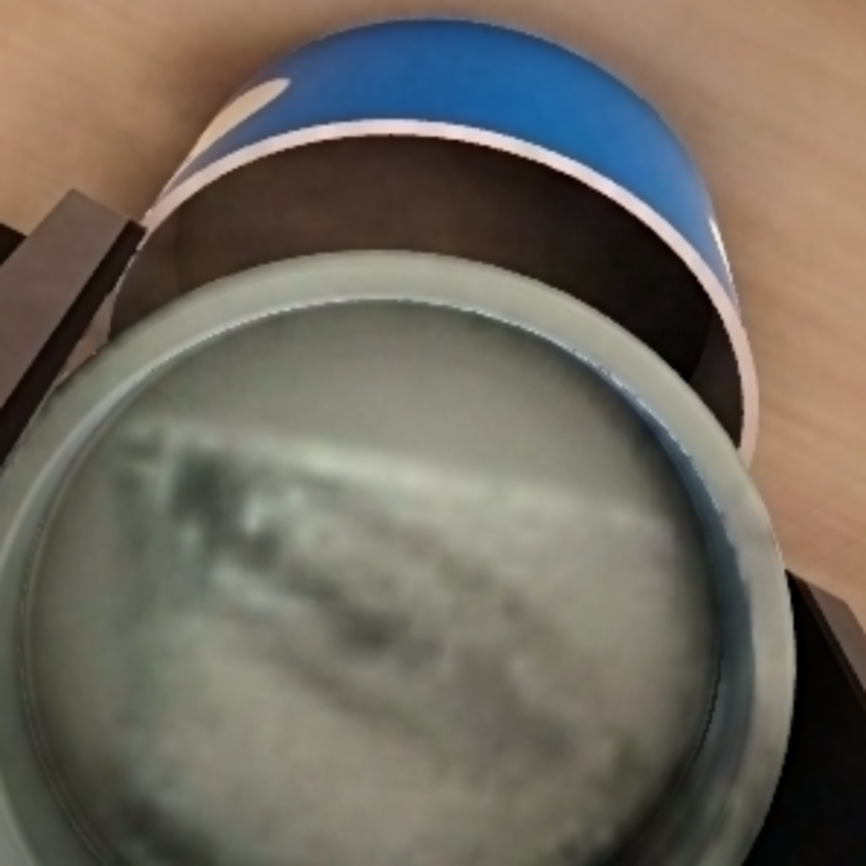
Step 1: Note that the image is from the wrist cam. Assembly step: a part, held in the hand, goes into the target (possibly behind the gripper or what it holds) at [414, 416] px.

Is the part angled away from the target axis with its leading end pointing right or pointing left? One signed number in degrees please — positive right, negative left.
-6

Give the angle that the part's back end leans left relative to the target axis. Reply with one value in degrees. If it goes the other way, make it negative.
-6

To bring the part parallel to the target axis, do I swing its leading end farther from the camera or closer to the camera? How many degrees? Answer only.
Closer, 25°

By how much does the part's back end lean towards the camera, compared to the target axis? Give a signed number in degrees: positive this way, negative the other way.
+25

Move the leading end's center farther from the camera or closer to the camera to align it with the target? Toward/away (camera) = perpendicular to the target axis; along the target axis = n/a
Closer

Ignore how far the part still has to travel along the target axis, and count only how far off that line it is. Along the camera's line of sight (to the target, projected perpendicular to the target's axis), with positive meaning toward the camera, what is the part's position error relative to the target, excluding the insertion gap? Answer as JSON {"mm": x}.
{"mm": -10}
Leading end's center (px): [375, 621]
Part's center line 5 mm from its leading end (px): [374, 656]
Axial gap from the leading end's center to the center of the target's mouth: 15 mm
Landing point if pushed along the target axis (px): [399, 488]
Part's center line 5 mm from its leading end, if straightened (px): [364, 677]
